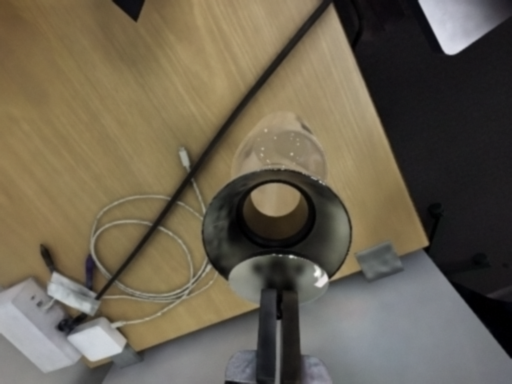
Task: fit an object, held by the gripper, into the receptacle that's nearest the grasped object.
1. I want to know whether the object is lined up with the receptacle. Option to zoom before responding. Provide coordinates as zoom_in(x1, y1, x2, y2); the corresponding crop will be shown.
zoom_in(130, 84, 430, 384)
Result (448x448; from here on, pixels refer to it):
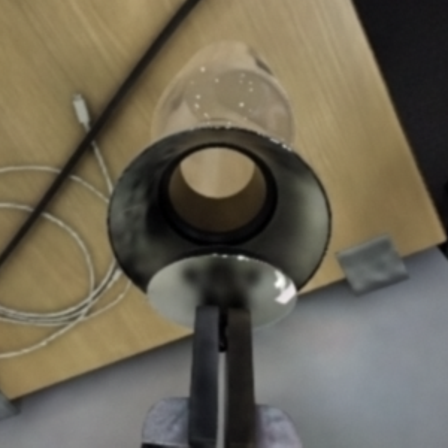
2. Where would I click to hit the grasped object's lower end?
(220, 280)
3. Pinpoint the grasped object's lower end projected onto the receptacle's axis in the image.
(217, 248)
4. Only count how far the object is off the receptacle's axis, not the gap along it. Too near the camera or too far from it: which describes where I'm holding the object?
Too far from it.
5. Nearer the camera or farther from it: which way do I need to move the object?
Nearer the camera.
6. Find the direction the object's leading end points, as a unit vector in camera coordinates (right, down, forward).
[0.05, -0.67, 0.74]
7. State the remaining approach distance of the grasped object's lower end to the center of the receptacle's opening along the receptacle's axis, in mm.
10.3 mm
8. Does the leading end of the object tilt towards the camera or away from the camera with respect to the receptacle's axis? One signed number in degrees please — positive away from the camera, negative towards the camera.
-19
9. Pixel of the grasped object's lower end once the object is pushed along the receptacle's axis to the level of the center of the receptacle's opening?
(221, 262)
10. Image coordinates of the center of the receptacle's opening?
(218, 232)
